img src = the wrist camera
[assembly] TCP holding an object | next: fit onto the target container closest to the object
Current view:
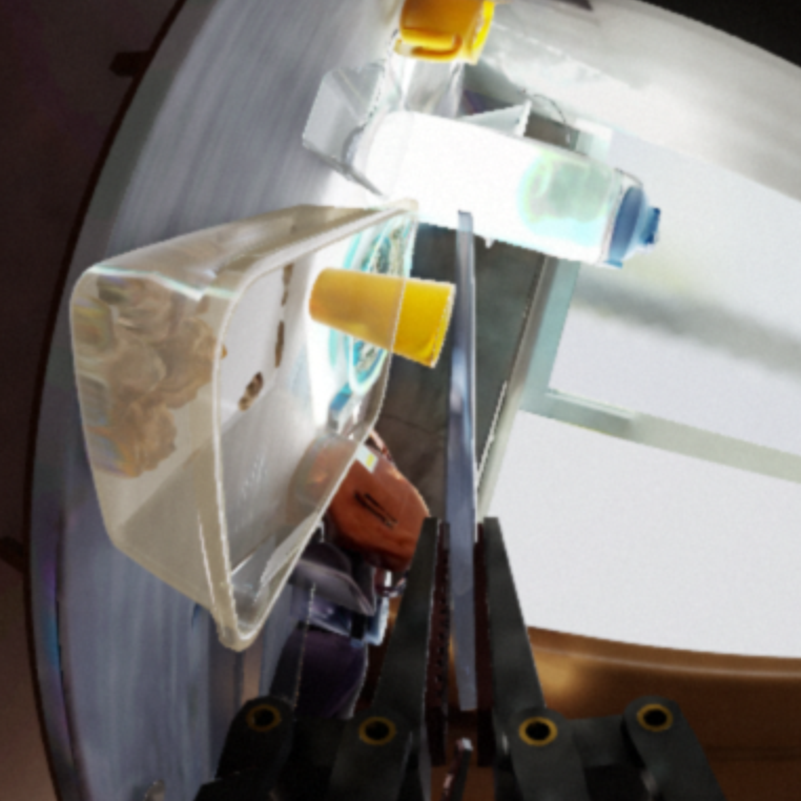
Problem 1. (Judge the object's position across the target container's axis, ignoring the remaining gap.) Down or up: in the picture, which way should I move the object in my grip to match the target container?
up
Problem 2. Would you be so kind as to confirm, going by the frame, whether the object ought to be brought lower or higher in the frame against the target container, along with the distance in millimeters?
Higher, 13 mm
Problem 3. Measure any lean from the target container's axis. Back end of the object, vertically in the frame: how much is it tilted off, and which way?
16°, up
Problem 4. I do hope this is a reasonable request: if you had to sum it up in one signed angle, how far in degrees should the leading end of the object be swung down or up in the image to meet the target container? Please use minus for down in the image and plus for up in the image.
+16°
